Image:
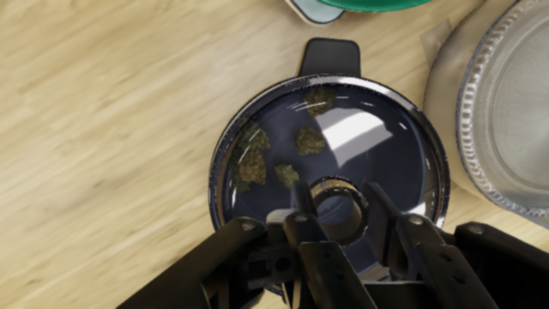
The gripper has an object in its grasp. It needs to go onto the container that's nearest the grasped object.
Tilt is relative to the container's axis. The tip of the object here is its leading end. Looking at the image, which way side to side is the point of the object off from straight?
Right
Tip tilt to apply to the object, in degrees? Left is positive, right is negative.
+8°
